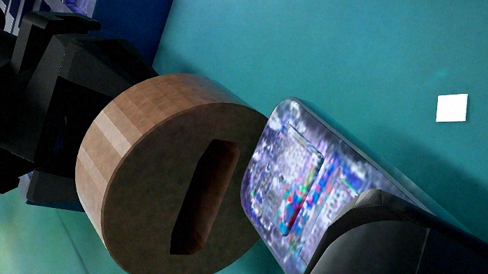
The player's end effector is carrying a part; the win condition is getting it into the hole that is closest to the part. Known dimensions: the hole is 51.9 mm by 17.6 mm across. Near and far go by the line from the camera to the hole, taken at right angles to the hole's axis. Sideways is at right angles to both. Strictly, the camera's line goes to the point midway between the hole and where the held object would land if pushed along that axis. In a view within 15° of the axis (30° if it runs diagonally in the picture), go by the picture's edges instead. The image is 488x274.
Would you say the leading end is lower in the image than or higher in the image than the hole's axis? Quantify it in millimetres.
31.3 mm higher
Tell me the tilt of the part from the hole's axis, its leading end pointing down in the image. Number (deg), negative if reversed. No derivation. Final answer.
-6
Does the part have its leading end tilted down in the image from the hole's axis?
no
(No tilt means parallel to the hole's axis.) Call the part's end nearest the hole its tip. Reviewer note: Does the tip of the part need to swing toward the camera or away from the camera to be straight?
The tip needs to swing 5° toward the camera.
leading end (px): [266, 145]
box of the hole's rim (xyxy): [170, 139, 239, 254]
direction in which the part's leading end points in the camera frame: [-0.41, -0.46, 0.79]
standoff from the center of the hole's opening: 15.3 mm
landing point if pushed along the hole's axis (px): [245, 128]
